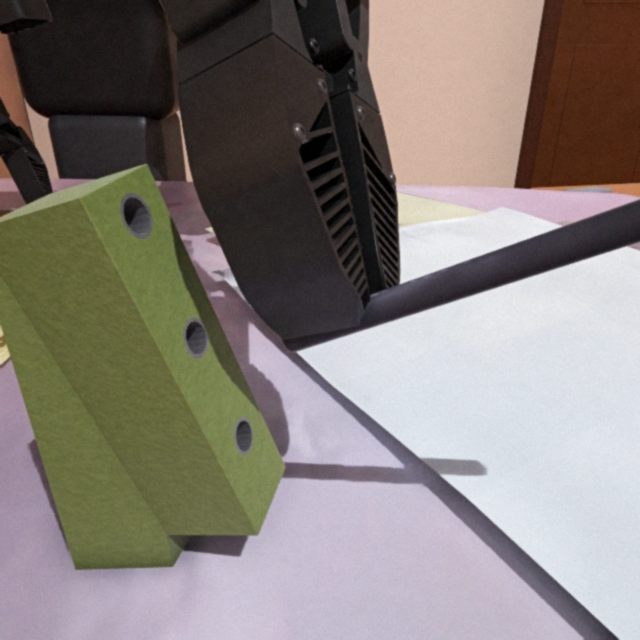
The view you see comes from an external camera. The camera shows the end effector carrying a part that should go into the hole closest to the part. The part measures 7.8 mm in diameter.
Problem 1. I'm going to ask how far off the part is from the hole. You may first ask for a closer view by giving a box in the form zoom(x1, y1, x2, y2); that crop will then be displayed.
zoom(160, 220, 340, 400)
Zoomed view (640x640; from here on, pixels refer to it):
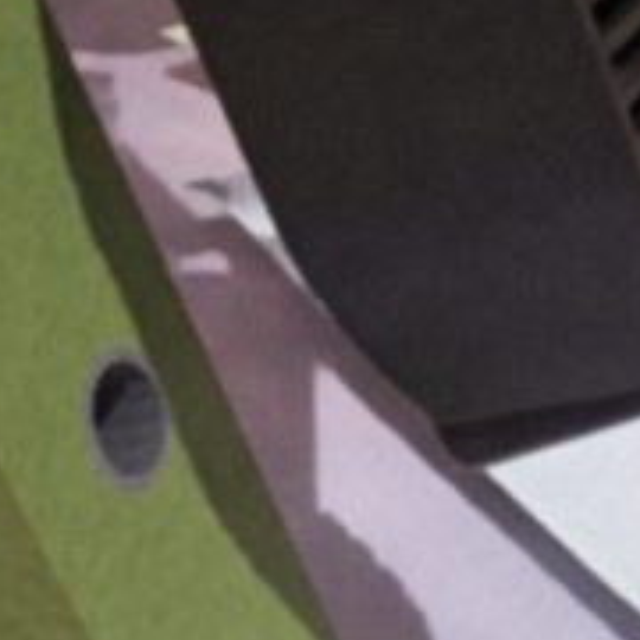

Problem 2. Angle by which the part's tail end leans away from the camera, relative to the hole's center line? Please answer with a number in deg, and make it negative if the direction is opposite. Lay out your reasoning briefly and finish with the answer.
If it were straight, the part would be seen about 65° from end-on
It's seen about 57° from end-on
Its tail end leans 65 - 57 = 8° closer to the camera, so its leading end points farther from the camera
Final answer: -8

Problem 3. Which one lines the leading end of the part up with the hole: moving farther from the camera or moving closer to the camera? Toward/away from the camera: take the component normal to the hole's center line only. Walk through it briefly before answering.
Leading end at [456, 423], hole at [129, 419]
Gap along the axis ≈ 24.0 mm
Pushed straight in, it lands at [190, 461]
Its miss has a component of 54.1 px farther from the camera
Scale that way ≈ 7.2 px/mm
Offset = 54.1 / 7.2 = 7.5 mm
Final answer: closer
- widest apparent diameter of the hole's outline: 119 px
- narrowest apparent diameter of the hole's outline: 69 px
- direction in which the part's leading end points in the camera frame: [-0.83, 0.29, 0.48]
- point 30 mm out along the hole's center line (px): [480, 364]
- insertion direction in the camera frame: [-0.92, 0.14, 0.36]
